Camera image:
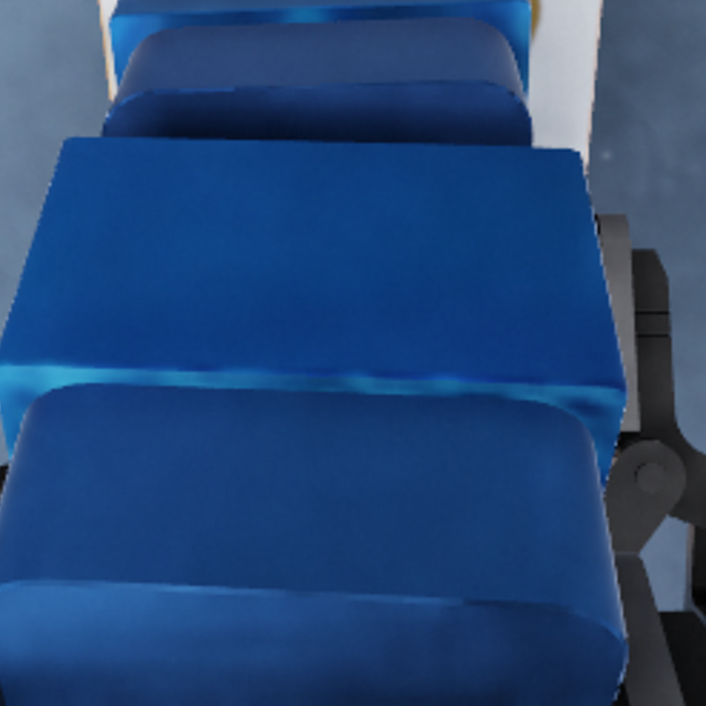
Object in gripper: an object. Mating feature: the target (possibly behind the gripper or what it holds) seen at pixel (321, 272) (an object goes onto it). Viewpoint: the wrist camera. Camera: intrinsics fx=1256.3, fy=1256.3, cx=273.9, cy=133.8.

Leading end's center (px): [317, 325]
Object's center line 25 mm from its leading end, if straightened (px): [311, 448]

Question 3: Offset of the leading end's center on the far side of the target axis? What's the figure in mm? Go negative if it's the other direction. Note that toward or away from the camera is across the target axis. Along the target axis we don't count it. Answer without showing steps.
2
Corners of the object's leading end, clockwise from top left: [59, 134], [584, 148], [526, 480], [109, 462]
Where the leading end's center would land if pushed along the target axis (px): [319, 284]
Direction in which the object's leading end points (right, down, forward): [0.06, -0.61, 0.79]
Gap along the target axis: 10 mm
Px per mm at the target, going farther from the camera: 5.9
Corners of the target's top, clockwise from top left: [90, 91], [537, 76], [525, 431], [139, 436]

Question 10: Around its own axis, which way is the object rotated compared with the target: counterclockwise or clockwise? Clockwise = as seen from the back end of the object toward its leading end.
Clockwise

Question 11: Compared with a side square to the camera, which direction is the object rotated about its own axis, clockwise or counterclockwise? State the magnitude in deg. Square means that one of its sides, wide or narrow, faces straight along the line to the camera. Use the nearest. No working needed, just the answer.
2° counterclockwise

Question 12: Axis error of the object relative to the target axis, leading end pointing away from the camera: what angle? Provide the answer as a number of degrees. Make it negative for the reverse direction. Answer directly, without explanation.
-11
